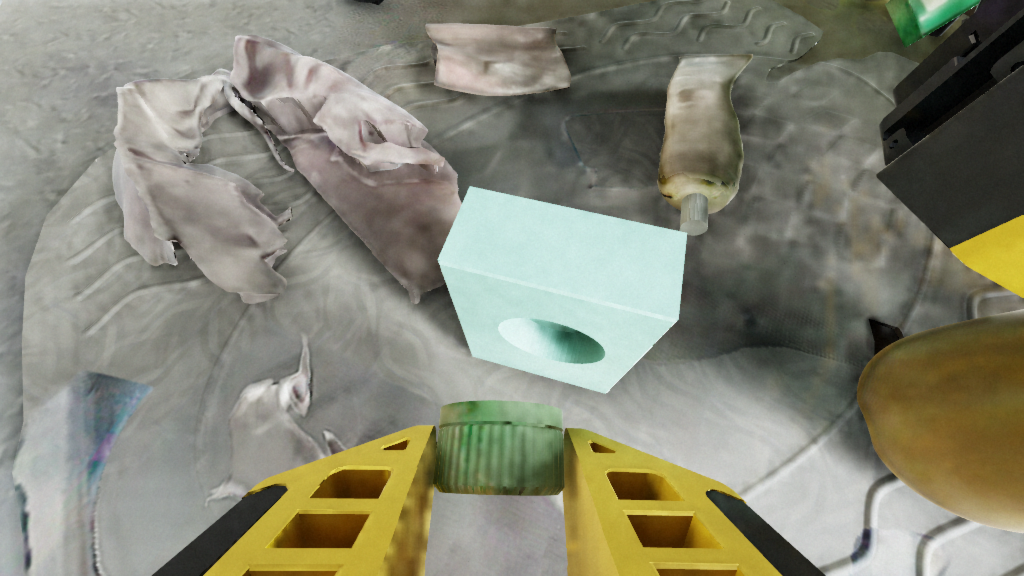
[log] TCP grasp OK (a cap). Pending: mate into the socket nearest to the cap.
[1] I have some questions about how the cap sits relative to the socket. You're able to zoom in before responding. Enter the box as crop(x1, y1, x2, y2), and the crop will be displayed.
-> crop(340, 226, 690, 576)
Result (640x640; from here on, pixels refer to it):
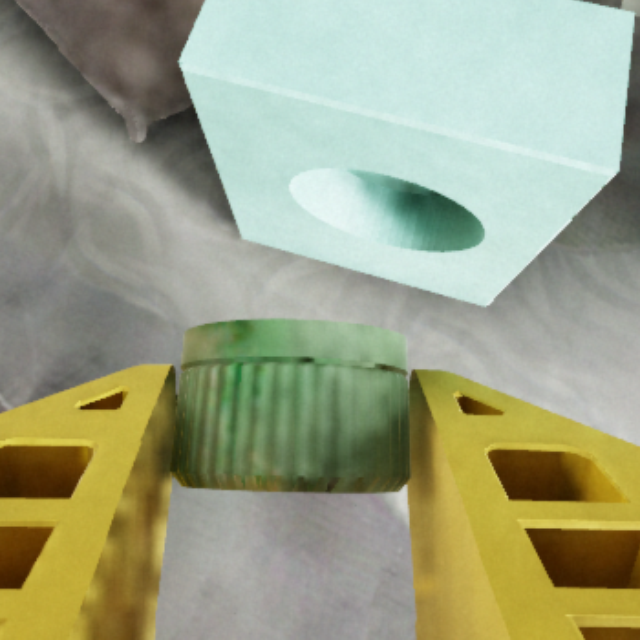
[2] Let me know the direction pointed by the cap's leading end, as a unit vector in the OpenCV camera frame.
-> [0.02, -0.89, 0.45]
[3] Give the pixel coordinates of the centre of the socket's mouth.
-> (384, 213)
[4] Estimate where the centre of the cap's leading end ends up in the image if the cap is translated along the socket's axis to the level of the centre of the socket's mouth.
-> (340, 182)
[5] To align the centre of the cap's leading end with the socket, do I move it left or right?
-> Right
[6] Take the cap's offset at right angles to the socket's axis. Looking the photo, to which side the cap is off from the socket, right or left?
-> Left
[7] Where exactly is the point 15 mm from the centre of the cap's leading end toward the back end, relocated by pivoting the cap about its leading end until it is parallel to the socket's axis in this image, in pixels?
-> (259, 463)
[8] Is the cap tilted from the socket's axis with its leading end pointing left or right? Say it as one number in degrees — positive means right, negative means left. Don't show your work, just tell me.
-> -15
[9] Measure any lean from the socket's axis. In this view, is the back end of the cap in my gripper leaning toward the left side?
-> No
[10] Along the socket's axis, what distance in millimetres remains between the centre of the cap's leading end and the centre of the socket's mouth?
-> 22.5 mm
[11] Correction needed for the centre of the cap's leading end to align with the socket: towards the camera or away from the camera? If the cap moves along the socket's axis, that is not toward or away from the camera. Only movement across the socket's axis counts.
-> Away
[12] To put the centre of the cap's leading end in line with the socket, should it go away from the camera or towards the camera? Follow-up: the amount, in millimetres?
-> Away, 7.7 mm
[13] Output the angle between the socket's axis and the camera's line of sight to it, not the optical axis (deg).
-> 71°
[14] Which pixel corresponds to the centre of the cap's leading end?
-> (295, 339)
